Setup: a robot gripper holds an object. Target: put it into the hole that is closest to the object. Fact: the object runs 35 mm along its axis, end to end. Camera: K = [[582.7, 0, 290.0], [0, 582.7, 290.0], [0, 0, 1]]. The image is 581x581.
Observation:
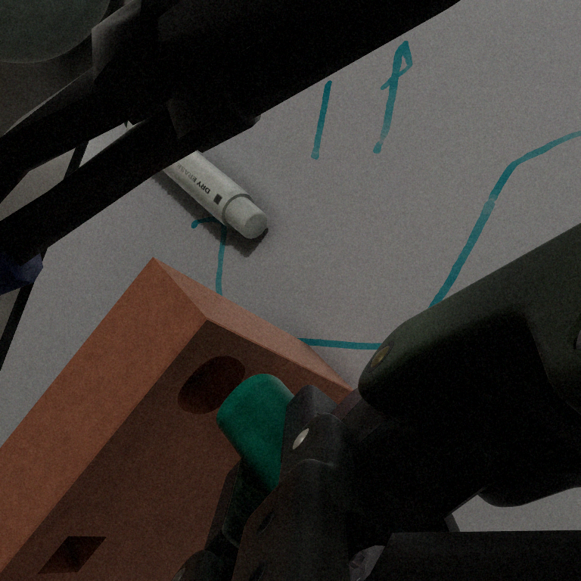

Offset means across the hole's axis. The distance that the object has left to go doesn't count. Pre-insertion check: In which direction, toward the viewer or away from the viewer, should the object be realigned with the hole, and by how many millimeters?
Away from the viewer, 4.0 mm

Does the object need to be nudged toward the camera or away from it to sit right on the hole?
Away from it

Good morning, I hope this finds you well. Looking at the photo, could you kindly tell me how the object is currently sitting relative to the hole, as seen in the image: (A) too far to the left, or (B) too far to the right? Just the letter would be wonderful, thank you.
B

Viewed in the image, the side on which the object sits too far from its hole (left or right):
Right
